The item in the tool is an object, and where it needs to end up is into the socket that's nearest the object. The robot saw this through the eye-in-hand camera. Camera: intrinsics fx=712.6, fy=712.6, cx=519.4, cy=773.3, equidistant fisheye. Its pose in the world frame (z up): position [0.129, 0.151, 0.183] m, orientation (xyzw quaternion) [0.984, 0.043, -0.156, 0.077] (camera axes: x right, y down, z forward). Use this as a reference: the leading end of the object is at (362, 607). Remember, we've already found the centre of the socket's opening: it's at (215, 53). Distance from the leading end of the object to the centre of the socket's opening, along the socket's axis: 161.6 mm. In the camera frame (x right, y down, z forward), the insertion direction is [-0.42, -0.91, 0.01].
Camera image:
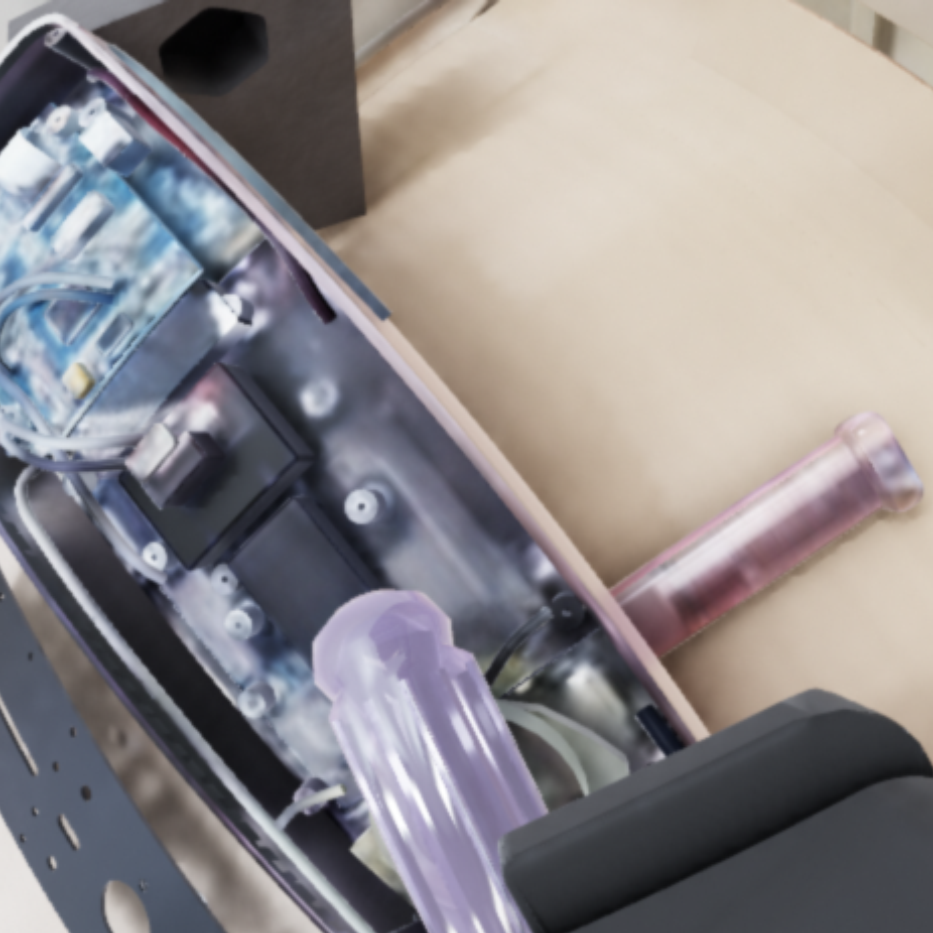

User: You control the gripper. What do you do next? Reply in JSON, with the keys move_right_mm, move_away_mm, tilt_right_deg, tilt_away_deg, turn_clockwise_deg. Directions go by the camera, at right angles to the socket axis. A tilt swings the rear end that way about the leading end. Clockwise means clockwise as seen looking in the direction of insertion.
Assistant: {"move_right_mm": 17.8, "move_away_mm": -6.7, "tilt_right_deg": -1, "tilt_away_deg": 2, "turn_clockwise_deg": 0}
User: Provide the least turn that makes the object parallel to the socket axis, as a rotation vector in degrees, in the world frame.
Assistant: [1, 1, -1]
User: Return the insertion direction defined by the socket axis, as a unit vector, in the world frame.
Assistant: [-0.50, 0.87, 0.00]
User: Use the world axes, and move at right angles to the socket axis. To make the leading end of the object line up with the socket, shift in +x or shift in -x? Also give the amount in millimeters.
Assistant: +x, 16.5 mm
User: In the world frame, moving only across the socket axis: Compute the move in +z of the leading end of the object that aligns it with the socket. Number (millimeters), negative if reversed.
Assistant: -0.2
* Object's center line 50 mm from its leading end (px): (504, 908)
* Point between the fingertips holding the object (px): (515, 910)
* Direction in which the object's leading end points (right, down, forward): [-0.43, -0.90, 0.04]
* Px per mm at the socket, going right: 4.0
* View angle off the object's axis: 70°
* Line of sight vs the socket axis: 27°
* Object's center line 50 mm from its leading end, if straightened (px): (500, 908)
